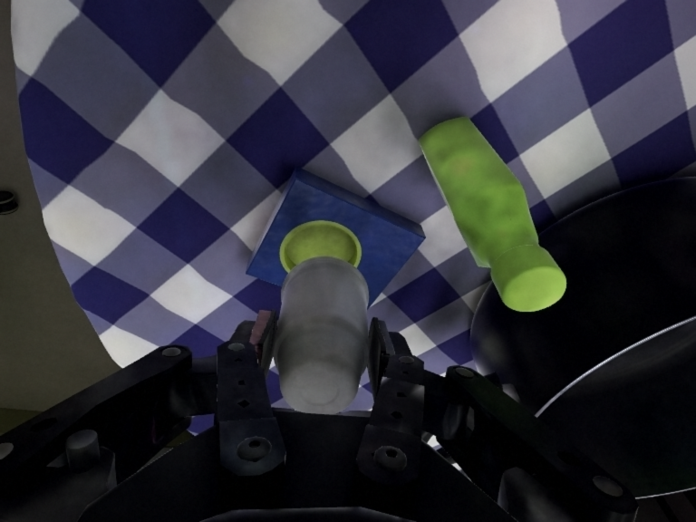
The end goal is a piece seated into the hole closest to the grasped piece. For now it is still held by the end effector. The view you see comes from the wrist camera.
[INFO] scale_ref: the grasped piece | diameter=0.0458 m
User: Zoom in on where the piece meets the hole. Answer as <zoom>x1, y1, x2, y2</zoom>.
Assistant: <zoom>100, 80, 530, 510</zoom>
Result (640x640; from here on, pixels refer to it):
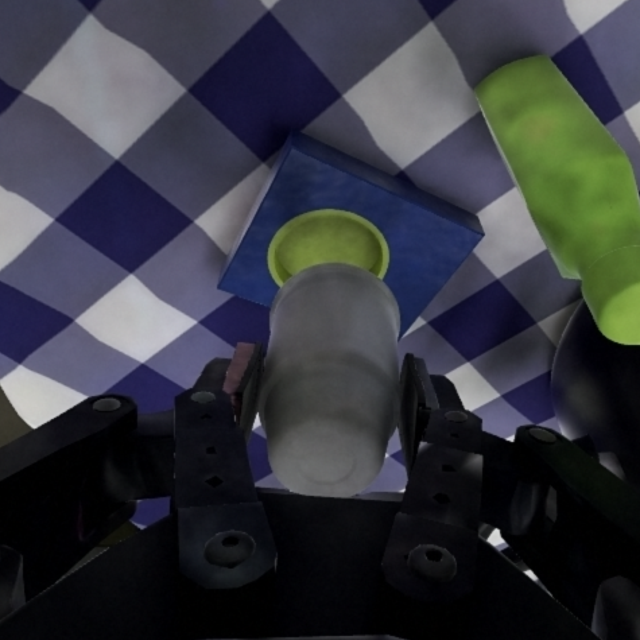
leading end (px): (335, 321)
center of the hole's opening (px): (328, 260)
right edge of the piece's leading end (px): (399, 320)
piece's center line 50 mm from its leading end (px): (329, 410)
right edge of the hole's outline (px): (382, 258)
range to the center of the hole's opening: 25.3 cm
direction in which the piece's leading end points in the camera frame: [-0.02, -0.40, 0.91]
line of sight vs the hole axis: 38°
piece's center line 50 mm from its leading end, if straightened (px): (340, 442)
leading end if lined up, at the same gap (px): (331, 348)
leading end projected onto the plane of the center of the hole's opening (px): (331, 235)
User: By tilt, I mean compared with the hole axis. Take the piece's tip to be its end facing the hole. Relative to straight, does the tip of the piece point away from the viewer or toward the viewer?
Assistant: away
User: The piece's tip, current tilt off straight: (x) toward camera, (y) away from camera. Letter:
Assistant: y
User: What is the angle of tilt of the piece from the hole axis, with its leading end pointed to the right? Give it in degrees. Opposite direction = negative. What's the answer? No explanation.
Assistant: 3
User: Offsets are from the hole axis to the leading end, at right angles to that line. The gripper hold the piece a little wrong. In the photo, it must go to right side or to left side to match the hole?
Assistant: Left side
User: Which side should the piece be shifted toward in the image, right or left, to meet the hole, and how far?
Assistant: Left, 1.7 mm
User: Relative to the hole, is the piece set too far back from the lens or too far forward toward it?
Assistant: Too far forward toward the lens, 13.4 mm.
